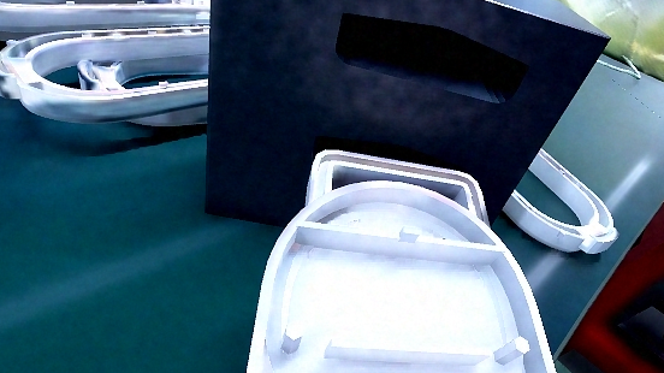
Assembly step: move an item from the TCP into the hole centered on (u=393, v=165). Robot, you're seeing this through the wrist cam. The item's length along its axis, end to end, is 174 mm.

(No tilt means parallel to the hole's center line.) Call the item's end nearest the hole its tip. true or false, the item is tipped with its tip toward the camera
true

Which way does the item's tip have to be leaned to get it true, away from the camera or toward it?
Away

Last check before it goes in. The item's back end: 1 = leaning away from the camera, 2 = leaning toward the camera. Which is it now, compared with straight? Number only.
1

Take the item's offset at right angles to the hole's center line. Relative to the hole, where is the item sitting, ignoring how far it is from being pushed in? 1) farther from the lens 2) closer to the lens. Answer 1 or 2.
2

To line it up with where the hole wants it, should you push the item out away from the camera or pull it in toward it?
Push out

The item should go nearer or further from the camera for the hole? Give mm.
Further, 18 mm.
